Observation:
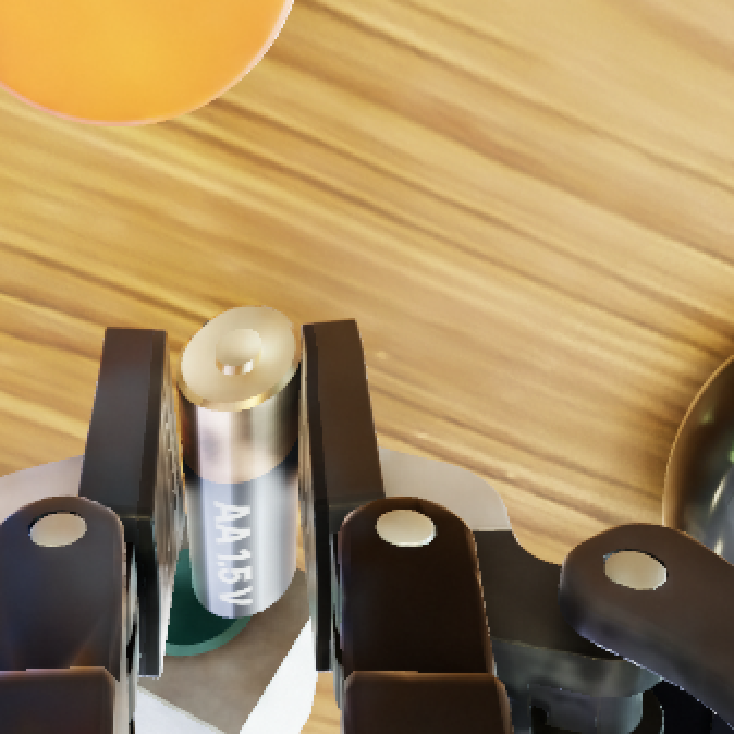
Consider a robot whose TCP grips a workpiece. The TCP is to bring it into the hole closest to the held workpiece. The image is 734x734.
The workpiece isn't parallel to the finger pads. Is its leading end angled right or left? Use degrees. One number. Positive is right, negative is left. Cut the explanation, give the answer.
0.1
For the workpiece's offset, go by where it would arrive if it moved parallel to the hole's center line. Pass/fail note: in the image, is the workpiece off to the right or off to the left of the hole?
Off to the right
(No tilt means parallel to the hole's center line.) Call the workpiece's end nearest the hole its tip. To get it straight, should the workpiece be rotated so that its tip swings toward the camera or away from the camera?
Toward the camera
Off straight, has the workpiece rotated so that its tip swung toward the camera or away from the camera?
Away from the camera
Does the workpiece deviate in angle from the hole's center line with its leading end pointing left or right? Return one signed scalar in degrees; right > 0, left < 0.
3.7
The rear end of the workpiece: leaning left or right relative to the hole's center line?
left
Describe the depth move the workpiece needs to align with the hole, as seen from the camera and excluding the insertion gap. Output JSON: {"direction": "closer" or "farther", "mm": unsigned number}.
{"direction": "farther", "mm": 2}
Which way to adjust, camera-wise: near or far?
Far.
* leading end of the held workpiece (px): [243, 575]
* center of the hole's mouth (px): [194, 600]
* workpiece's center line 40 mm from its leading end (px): [239, 400]
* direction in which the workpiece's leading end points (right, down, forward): [0.03, 0.64, 0.77]
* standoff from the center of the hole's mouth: 10 mm
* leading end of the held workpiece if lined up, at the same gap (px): [196, 560]
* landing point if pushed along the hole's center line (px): [239, 615]
